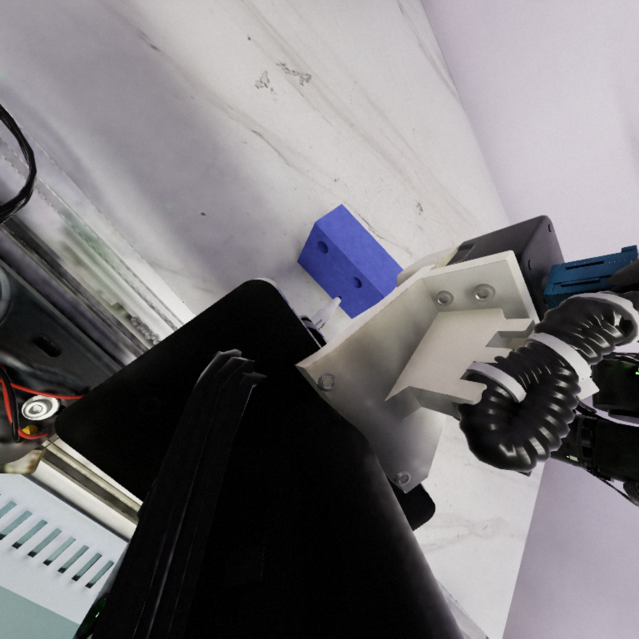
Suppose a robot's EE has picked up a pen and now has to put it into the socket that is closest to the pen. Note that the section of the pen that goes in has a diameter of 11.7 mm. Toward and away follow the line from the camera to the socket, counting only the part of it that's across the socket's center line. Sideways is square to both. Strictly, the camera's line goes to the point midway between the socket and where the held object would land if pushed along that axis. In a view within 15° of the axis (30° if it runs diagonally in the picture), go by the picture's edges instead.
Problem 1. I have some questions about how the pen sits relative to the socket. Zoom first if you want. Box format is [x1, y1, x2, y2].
[300, 250, 400, 350]
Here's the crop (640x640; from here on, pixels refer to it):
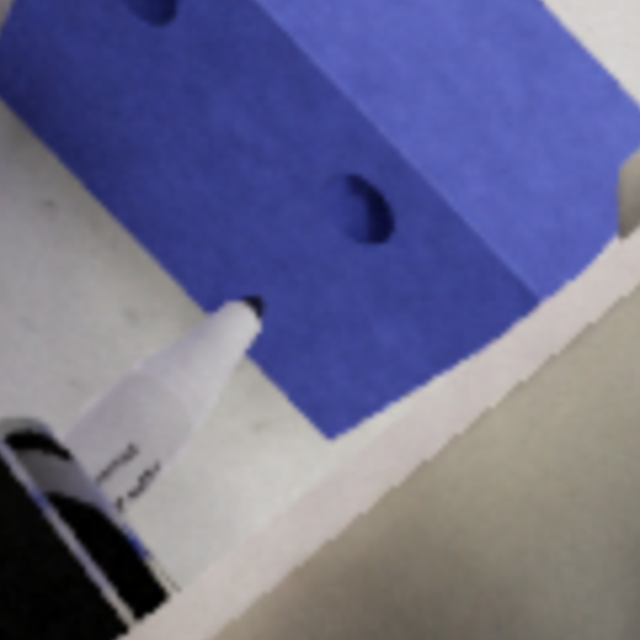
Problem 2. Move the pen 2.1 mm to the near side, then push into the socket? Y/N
No. Tilt the pen's rear end 7 deg to the far side, pivoting on its leading end. Then make that move, and push it straight in.
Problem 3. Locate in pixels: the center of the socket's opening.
(356,209)
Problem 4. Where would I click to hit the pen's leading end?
(261,298)
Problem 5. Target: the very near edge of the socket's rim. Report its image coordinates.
(377,189)
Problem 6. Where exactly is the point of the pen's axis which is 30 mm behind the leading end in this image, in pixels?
(139,424)
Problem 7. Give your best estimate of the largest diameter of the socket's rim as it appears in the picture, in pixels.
87 px
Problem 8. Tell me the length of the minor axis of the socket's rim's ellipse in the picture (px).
55 px
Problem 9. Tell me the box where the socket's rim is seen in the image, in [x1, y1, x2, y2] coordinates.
[321, 172, 393, 245]
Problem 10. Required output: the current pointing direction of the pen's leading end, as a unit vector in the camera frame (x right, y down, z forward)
[0.58, -0.61, 0.54]
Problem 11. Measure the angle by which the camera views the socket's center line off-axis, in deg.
52 deg
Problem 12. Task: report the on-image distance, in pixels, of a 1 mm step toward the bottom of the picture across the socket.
6.8
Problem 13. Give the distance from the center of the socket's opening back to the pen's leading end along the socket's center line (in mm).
21.4 mm
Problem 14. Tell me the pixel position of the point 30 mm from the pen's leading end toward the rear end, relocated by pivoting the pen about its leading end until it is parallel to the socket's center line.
(124,430)
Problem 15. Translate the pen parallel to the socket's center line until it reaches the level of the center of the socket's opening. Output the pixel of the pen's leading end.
(349,214)
